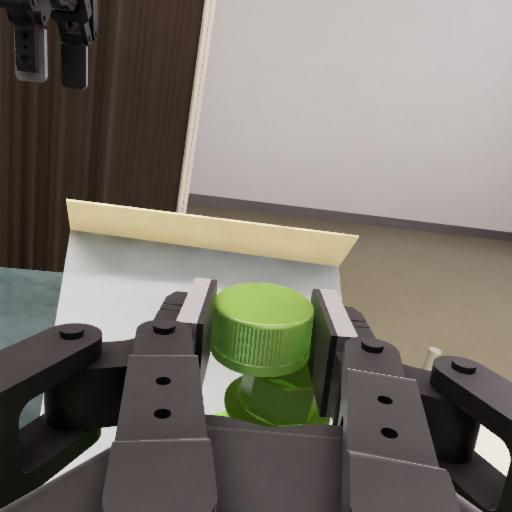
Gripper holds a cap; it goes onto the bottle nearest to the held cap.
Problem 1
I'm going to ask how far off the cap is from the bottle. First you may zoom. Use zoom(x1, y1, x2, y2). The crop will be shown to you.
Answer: zoom(130, 230, 360, 460)
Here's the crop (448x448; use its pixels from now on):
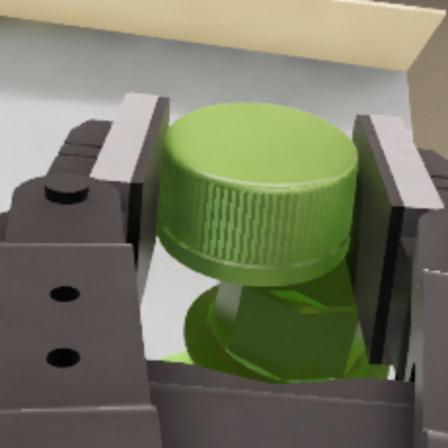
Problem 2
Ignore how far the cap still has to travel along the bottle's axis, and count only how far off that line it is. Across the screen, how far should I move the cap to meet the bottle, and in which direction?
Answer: 9 mm to the right
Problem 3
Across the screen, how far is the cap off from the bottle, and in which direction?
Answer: 9 mm to the left
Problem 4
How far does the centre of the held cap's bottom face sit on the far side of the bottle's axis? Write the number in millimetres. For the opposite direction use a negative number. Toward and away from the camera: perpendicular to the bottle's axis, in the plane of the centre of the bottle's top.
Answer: +1
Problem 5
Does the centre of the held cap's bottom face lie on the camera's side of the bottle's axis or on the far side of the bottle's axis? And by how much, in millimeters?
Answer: far side, 1 mm
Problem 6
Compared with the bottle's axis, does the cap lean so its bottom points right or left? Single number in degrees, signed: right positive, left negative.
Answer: +6
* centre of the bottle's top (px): (305, 266)
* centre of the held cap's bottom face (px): (252, 230)
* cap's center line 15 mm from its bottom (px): (261, 144)
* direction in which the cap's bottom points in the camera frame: [-0.08, 0.93, 0.35]
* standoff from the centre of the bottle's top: 3 mm
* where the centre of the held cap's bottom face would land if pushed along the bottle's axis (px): (248, 249)
